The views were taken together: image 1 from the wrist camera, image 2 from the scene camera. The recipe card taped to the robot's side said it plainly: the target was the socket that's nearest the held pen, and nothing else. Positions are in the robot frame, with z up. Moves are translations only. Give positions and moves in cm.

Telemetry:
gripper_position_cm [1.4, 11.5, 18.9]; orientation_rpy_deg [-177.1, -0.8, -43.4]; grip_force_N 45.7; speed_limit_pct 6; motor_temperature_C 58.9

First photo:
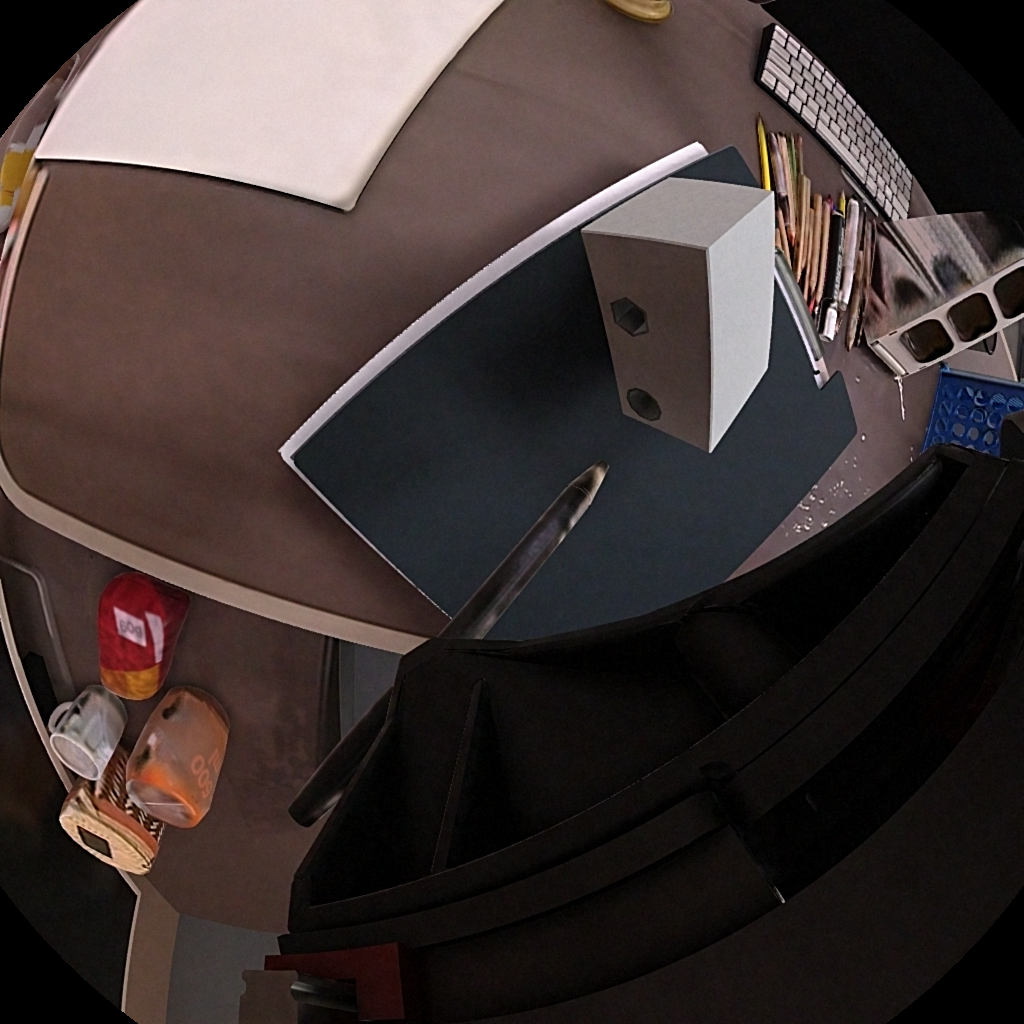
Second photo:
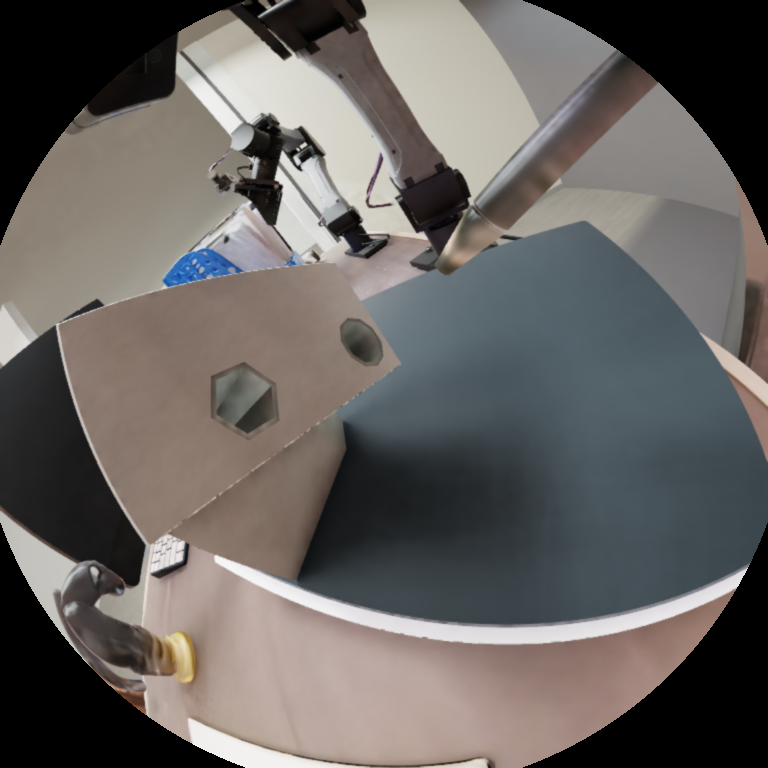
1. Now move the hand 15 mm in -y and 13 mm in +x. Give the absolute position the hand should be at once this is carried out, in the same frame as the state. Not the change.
[2.7, 10.0, 18.9]
